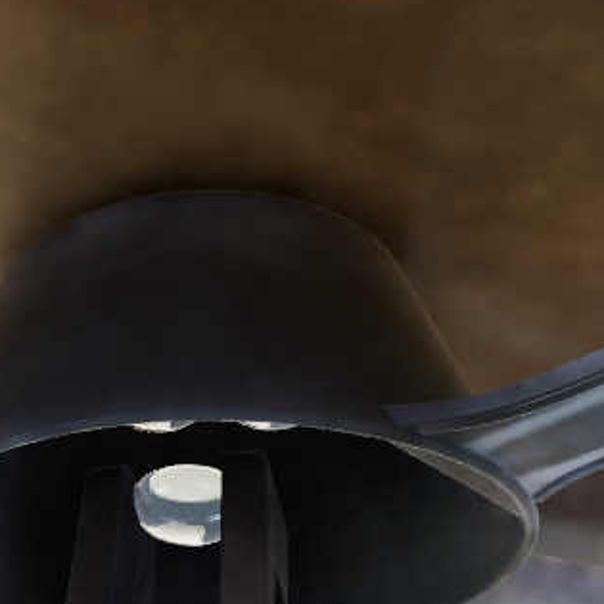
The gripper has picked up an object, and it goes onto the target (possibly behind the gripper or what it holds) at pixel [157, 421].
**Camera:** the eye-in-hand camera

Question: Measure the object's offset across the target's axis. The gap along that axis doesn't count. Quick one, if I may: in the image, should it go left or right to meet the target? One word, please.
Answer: left

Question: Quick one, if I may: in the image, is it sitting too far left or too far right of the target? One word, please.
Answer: right

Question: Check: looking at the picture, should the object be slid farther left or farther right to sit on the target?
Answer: Farther left

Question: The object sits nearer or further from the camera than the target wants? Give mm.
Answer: Nearer, 2 mm.

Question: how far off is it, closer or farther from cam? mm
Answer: closer, 2 mm
